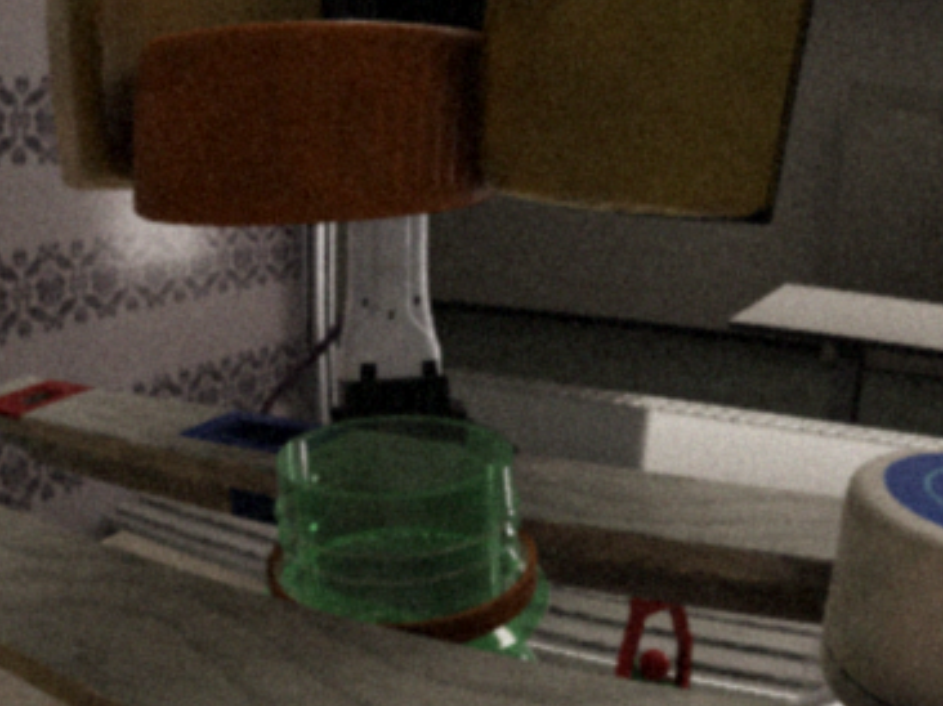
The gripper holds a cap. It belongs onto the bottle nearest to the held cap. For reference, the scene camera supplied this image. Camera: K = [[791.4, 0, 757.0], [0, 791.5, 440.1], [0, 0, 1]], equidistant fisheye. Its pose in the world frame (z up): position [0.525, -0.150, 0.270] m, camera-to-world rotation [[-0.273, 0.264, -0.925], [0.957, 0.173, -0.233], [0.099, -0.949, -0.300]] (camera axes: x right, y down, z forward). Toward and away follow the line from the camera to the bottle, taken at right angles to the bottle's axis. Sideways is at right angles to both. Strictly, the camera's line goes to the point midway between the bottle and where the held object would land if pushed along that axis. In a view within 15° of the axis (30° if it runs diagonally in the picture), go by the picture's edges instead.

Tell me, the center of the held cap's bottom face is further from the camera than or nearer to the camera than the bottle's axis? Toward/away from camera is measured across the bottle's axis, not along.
nearer
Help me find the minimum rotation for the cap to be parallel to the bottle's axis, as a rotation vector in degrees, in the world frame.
[4, -6, 0]
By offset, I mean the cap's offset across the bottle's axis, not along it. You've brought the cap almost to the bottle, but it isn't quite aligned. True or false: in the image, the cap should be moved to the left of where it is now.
False
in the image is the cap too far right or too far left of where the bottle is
too far left
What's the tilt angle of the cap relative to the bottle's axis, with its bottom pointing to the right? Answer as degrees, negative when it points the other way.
+1
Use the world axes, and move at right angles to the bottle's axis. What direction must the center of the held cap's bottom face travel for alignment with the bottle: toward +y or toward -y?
-y
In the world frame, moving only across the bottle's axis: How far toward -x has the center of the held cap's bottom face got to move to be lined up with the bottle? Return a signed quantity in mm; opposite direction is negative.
+13.0
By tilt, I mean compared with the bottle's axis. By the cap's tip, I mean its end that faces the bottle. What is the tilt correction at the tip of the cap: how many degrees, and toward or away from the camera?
7° toward the camera
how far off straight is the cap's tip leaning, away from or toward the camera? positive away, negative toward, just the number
+7°
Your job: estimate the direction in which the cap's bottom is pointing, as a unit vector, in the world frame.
[-0.10, -0.07, -0.99]
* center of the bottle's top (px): (394, 450)
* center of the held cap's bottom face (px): (315, 192)
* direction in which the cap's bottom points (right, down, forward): [-0.14, 0.90, 0.41]
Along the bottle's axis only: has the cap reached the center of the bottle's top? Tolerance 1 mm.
no
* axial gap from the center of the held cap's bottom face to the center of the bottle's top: 25.8 mm
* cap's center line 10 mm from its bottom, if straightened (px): (323, 68)
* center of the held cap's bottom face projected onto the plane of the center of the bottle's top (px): (324, 497)
